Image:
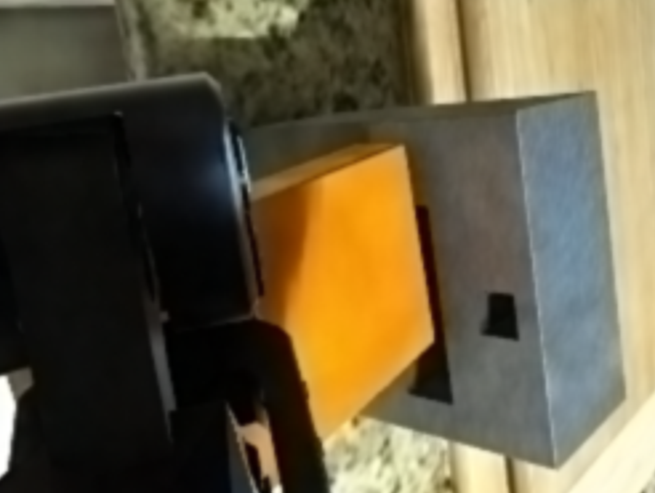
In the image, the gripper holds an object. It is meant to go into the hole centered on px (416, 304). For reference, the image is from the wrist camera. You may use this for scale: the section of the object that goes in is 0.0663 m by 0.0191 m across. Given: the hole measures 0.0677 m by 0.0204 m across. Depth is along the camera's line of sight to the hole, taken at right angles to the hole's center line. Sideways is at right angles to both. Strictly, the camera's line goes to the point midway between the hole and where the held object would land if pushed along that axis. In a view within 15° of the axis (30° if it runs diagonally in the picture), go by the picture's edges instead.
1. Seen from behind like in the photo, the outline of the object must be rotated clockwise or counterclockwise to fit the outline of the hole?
counterclockwise

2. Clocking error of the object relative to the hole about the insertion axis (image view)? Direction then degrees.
CW 2 deg

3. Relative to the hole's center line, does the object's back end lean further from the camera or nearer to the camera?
nearer

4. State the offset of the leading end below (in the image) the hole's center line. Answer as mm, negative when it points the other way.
-20.6

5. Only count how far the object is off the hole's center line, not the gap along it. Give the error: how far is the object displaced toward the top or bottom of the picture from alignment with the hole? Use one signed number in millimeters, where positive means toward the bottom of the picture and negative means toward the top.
-20.6 mm

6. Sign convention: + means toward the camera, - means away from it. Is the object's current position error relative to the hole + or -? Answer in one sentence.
The error is +.

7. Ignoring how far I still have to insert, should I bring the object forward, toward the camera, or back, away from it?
I should bring it back.

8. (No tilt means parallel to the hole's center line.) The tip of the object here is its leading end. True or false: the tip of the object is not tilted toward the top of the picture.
False

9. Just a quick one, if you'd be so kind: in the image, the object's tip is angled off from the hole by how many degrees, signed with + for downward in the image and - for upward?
-7°

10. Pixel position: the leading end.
[396, 243]

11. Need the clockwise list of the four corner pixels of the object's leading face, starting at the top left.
[355, 144], [406, 142], [436, 340], [387, 334]

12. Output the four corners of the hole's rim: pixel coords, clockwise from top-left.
[380, 204], [427, 205], [453, 405], [407, 394]

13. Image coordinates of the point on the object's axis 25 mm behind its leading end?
[349, 273]

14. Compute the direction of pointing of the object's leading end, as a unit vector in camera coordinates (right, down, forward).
[0.49, -0.25, 0.83]

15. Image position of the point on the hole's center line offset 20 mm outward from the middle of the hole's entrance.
[376, 325]

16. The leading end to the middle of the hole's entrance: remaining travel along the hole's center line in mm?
8.5 mm

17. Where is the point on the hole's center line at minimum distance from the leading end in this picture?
[400, 312]

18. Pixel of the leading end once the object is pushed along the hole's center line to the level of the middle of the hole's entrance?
[413, 236]
